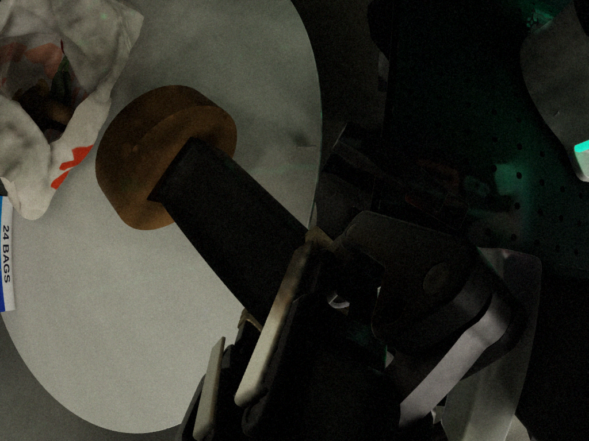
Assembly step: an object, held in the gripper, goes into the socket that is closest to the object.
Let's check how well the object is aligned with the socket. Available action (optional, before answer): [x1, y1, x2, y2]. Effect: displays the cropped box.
[90, 30, 360, 300]
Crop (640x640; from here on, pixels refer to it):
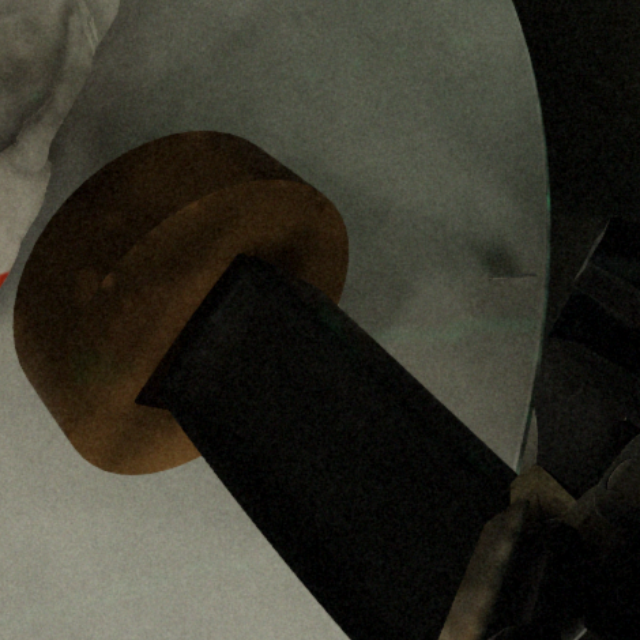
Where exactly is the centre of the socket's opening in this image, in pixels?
x=218, y=341
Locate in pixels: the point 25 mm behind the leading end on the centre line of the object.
x=280, y=386
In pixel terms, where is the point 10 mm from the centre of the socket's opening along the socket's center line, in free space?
x=238, y=361
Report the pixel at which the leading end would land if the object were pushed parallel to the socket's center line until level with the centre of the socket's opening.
x=230, y=329
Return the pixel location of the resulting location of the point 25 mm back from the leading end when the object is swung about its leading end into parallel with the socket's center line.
x=287, y=386
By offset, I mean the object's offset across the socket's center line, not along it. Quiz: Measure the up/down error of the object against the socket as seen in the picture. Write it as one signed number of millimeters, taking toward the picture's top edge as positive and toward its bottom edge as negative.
+4.8 mm
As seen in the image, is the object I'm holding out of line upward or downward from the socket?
upward
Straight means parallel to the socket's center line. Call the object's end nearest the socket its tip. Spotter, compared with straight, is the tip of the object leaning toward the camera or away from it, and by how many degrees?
Away from the camera, 5°
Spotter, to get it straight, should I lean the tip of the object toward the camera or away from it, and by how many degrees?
Toward the camera, 5°
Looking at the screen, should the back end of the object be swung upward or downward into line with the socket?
upward
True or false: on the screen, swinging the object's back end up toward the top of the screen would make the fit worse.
False
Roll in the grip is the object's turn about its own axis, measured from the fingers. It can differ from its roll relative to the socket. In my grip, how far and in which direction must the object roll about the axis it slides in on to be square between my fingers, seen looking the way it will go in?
6° counterclockwise
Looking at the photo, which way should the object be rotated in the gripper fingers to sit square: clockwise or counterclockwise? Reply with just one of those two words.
counterclockwise
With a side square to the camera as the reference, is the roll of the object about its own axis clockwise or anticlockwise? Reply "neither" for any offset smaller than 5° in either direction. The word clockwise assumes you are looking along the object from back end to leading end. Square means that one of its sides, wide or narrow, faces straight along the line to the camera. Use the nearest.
Anticlockwise
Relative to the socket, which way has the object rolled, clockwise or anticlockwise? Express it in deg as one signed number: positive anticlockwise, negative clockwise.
4
